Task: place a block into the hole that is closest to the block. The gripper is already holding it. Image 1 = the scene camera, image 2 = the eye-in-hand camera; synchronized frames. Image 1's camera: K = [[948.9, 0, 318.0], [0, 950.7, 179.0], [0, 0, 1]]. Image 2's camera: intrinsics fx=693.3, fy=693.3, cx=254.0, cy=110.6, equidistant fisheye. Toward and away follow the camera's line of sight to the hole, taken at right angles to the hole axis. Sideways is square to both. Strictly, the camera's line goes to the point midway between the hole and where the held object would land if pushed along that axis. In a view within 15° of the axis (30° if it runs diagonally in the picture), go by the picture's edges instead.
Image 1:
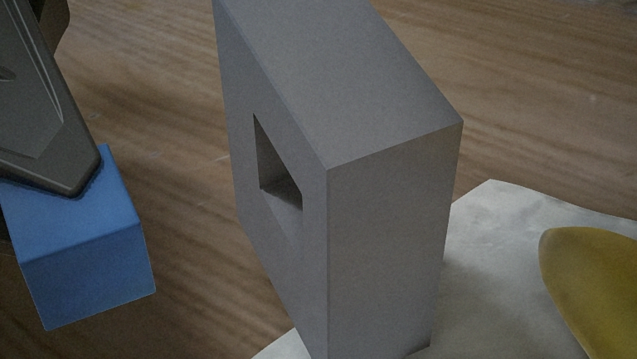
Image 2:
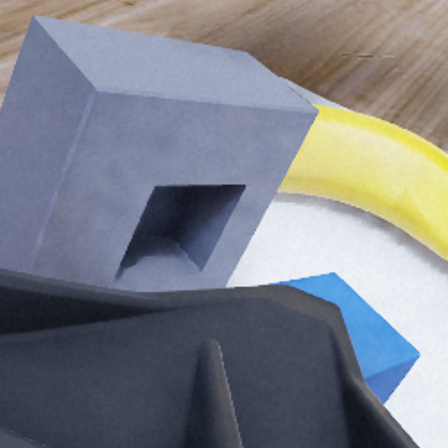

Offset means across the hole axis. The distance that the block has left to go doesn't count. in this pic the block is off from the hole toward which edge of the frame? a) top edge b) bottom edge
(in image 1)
a
